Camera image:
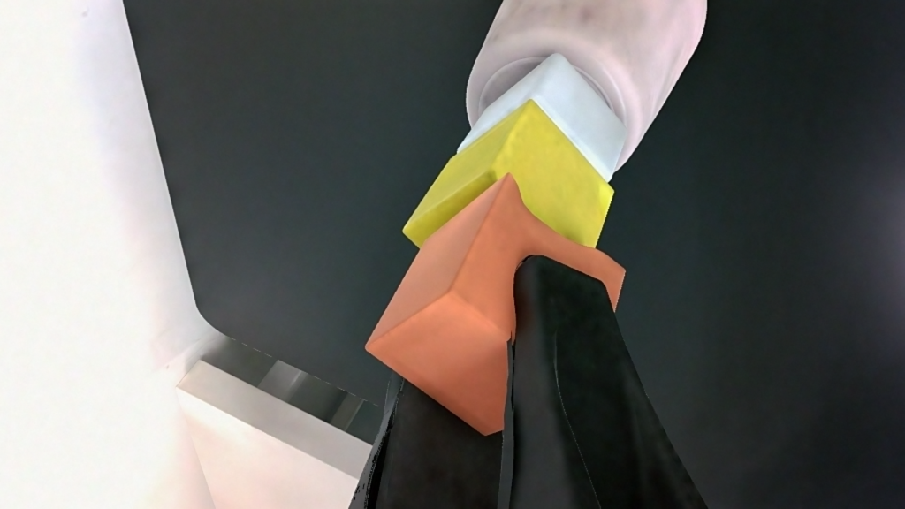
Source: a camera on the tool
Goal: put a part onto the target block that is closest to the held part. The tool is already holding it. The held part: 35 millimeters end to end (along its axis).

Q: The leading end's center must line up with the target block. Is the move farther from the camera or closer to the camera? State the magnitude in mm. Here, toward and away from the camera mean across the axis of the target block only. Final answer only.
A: farther, 7.0 mm

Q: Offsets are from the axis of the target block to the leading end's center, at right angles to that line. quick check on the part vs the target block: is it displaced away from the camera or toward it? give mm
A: toward the camera, 7.0 mm

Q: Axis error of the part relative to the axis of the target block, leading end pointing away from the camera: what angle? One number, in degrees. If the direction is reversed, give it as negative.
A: -2

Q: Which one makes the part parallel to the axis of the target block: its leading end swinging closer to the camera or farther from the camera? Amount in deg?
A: farther, 2°

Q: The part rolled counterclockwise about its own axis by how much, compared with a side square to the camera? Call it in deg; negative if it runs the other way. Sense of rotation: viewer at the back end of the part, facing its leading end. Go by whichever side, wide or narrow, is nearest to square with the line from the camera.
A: -24

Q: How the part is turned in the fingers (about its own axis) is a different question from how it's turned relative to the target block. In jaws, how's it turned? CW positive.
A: -5°

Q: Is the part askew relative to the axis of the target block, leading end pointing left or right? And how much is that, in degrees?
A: left, 1°

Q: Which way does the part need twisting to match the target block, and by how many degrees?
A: Clockwise, 5°

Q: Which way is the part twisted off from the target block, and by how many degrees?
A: Counterclockwise, 5°

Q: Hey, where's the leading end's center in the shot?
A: (520, 253)

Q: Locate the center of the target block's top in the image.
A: (489, 253)

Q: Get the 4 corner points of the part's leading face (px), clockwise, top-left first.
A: (425, 238), (510, 168), (628, 269), (528, 320)

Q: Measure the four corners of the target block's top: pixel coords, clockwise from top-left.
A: (398, 232), (486, 172), (588, 276), (491, 318)

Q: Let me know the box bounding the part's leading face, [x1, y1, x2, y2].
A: [425, 168, 628, 320]

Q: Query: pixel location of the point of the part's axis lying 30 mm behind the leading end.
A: (477, 353)

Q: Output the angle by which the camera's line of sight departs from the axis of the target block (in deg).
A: 48°

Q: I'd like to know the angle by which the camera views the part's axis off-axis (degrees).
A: 48°

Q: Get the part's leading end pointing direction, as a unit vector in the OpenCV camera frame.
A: [0.36, -0.69, 0.63]

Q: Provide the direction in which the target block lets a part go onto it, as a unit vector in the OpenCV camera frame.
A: [0.38, -0.66, 0.65]

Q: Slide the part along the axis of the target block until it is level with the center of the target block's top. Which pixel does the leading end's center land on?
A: (523, 247)

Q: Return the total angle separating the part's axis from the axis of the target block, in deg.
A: 2°
